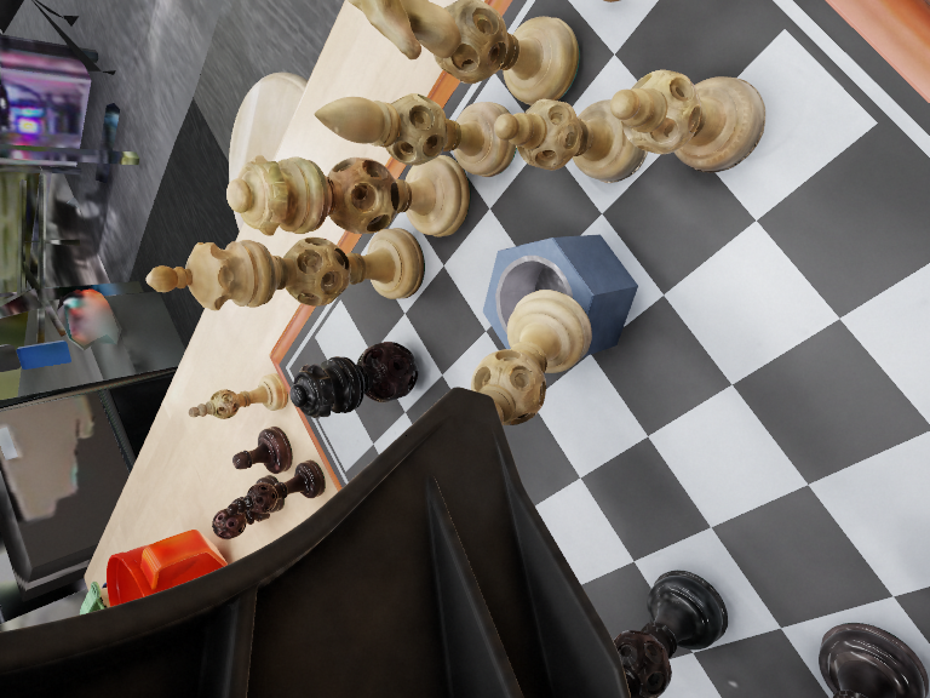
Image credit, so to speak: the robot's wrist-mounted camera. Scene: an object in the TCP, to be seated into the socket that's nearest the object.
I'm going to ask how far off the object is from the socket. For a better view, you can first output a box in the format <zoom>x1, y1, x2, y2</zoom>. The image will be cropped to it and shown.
<zoom>440, 200, 750, 510</zoom>
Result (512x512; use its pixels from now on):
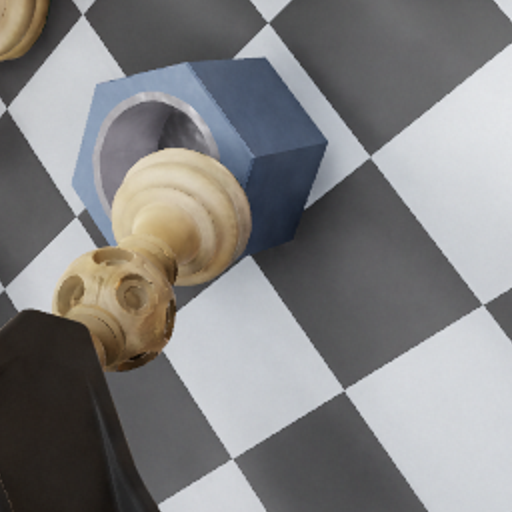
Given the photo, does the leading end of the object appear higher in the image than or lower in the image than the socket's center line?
Lower
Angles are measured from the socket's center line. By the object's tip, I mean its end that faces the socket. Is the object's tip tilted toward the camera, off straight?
No.
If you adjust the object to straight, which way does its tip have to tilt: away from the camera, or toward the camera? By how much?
Toward the camera, 11 degrees
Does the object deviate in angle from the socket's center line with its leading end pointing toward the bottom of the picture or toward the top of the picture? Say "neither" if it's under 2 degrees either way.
Up
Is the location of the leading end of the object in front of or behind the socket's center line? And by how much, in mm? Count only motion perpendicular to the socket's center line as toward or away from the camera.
10 mm in front
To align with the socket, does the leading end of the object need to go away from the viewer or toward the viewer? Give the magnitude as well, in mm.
10 mm away
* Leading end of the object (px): [185, 212]
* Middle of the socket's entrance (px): [154, 172]
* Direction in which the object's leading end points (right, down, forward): [0.43, -0.42, 0.80]
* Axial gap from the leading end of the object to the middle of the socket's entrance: 7 mm
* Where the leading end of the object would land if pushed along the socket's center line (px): [203, 207]
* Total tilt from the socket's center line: 20 degrees
